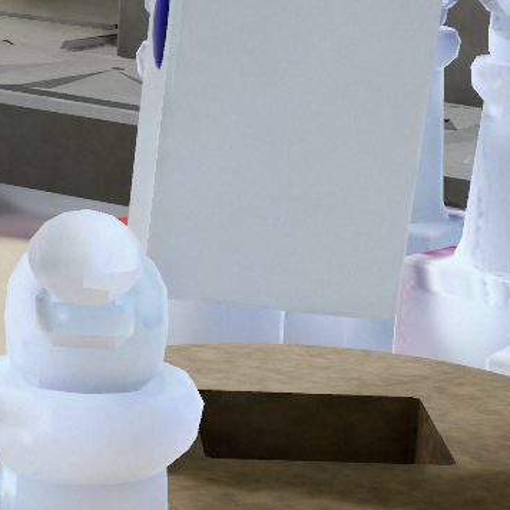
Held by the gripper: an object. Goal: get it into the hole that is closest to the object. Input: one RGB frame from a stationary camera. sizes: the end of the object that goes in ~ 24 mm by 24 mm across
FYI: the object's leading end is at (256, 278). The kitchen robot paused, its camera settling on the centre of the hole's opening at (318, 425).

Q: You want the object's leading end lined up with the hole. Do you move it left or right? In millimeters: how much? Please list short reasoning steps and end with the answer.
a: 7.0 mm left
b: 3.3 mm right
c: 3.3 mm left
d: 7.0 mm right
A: Bottom at (256, 278), hole at (318, 425)
Gap along the axis ≈ 15.8 mm
Pushed straight in, it lands at (248, 433)
Its miss has a component of 69.7 px left
Scale that way ≈ 9.94 px/mm
Offset = 69.7 / 9.94 = 7.0 mm
Answer: d

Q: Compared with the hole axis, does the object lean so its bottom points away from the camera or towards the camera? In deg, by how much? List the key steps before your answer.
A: Bottom at (256, 278)
20 mm back along its center line: (282, 75)
If it were straight, that would be at (268, 73)
The difference has a component of 0.6 px towards the camera
At about 1.48 px/mm, that's 0.6 / 1.48 = 0.4 mm
Its tail end leans asin(0.4 / 20) = 1° that way, so its bottom points away from the camera
Answer: away, 1°

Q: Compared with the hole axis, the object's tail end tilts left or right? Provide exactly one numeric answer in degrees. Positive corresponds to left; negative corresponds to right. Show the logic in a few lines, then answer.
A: Bottom at (256, 278)
20 mm back along its center line: (282, 75)
If it were straight, that would be at (268, 73)
The difference has a component of 14.3 px right
At about 10.56 px/mm, that's 14.3 / 10.56 = 1.4 mm
Its tail end leans asin(1.4 / 20) = 4° that way, so its bottom points left
Answer: -4

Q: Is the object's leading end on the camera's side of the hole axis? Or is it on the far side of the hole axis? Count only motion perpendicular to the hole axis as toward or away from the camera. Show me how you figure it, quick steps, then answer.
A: Bottom at (256, 278), hole at (318, 425)
Gap along the axis ≈ 15.8 mm
Pushed straight in, it lands at (248, 433)
Its miss has a component of 11.9 px towards the camera
Scale that way ≈ 2.77 px/mm
Offset = 11.9 / 2.77 = 4.3 mm
Answer: camera's side

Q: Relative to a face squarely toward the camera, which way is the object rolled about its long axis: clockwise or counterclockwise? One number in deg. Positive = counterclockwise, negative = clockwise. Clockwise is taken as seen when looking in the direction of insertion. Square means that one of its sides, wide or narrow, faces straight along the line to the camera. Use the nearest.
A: 8

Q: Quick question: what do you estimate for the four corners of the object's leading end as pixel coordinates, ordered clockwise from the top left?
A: (125, 236), (358, 260), (396, 324), (142, 298)

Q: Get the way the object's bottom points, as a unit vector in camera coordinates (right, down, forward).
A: [-0.16, 0.93, 0.33]

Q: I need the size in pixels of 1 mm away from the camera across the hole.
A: 2.7
